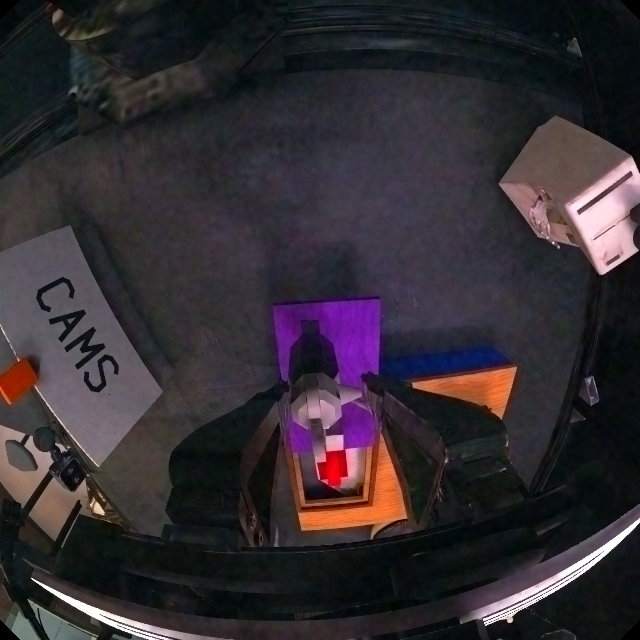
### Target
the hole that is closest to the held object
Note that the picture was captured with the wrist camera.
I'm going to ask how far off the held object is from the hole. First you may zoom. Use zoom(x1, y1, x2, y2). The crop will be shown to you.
zoom(260, 290, 360, 390)
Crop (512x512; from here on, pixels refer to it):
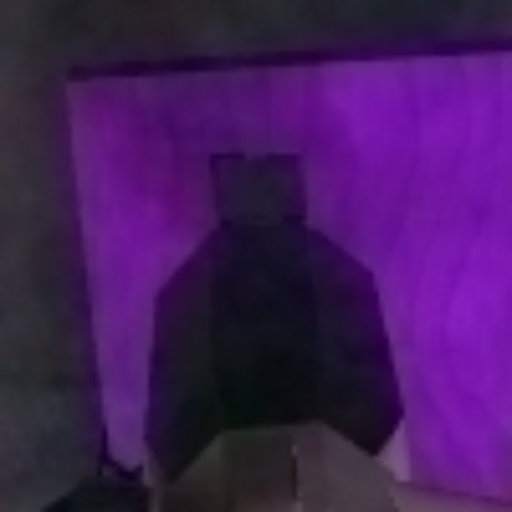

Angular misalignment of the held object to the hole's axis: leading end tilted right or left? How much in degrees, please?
0 deg

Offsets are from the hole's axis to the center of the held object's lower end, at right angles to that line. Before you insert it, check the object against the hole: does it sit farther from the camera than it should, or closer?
Farther

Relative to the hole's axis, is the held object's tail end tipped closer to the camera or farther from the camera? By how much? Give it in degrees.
Closer, 1 deg

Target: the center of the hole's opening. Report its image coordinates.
(261, 196)

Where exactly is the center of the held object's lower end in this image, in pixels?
(263, 244)

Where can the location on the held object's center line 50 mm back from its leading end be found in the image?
(276, 431)

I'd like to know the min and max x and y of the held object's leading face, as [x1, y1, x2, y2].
[230, 213, 296, 274]

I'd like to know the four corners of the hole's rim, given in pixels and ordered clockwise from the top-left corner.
(214, 158), (302, 152), (307, 233), (220, 238)

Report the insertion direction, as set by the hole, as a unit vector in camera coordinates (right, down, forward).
[-0.06, -0.35, 0.93]

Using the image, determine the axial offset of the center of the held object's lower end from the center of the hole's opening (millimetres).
2 mm

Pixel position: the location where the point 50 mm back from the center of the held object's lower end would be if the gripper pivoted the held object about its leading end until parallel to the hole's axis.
(277, 437)

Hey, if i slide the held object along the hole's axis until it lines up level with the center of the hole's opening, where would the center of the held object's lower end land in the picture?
(263, 238)
